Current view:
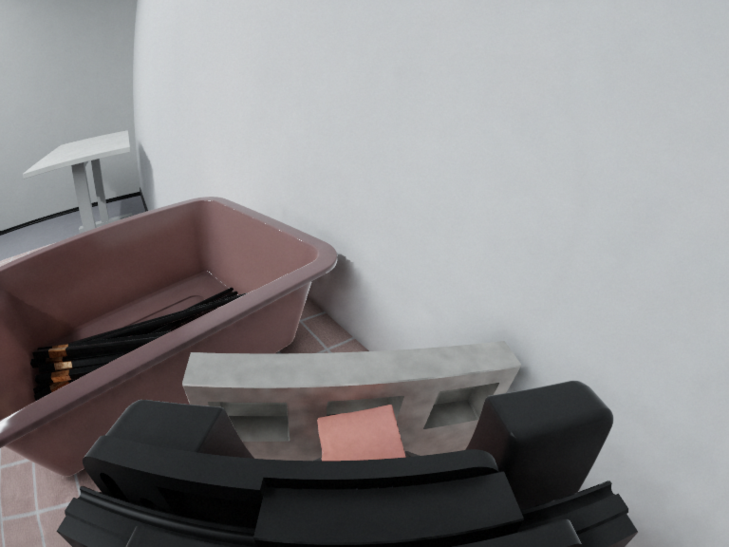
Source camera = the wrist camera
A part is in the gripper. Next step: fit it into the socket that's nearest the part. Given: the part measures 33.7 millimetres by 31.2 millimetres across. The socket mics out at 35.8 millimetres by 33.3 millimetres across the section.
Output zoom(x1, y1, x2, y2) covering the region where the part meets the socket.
zoom(240, 350, 420, 530)
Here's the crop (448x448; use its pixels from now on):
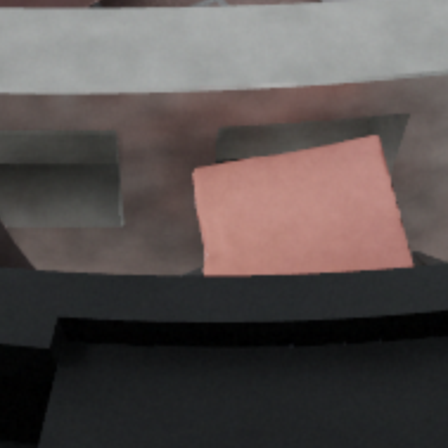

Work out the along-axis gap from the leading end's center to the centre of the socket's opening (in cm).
0.33

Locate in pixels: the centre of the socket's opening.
(306, 172)

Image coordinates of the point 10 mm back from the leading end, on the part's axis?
(302, 234)

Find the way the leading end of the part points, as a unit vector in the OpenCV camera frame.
[-0.17, -0.58, 0.80]

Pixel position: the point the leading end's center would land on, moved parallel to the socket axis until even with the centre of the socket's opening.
(290, 175)

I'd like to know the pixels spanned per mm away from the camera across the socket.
2.8

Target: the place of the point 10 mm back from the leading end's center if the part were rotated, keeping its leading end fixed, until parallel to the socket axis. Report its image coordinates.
(303, 232)

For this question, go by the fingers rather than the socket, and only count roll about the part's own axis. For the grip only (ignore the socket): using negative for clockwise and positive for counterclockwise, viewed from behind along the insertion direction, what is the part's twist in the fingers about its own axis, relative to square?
3°

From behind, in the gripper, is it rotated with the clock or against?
against

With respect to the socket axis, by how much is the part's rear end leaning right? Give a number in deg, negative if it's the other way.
-1

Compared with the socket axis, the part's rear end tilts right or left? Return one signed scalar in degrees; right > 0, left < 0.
-1

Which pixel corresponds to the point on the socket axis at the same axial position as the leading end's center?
(309, 186)

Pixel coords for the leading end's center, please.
(293, 188)

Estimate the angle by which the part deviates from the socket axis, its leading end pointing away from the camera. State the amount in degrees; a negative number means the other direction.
-5

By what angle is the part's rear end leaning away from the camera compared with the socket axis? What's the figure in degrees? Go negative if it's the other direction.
5

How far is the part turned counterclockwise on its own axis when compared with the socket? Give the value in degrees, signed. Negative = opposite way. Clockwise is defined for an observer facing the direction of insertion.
13

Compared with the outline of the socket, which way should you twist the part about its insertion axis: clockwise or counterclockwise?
Twist it clockwise.

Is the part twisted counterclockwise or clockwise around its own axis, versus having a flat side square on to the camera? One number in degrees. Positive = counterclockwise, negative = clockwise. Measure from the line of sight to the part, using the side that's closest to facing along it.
1

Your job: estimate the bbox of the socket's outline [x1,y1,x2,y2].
[211, 112, 410, 222]
